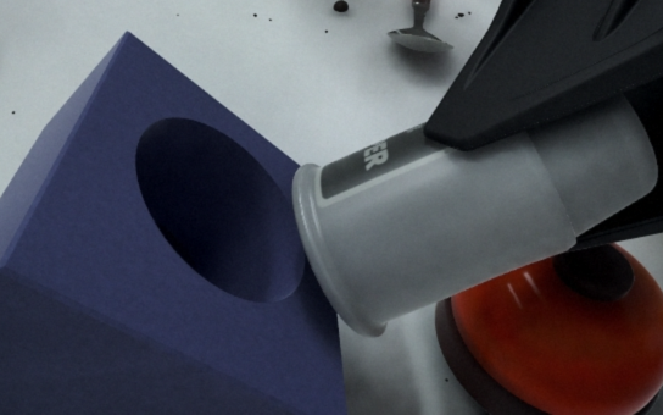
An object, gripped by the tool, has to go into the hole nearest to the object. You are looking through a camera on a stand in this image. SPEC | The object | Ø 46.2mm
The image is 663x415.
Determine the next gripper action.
Tilt the object's rear end 12 deg toward the top of the picture and 7 deg to the near side, pivoting on its leading end. Shift the object 25 mm toward the top of the picture and 17 mm to the near side. Then push it straight in.
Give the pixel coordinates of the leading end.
(337, 249)
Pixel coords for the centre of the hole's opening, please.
(229, 203)
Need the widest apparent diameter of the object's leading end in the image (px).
186
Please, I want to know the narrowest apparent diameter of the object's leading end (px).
57
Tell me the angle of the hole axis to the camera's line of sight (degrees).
57
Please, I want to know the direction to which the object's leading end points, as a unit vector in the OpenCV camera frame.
[-0.86, 0.42, 0.30]
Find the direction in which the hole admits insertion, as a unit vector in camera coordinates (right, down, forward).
[-0.71, 0.57, 0.41]
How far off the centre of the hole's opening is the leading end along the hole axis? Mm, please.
7 mm
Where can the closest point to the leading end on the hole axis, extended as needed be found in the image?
(248, 187)
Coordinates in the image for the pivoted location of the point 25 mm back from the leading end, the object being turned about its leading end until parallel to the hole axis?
(415, 195)
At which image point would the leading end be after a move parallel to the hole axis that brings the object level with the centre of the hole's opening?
(318, 262)
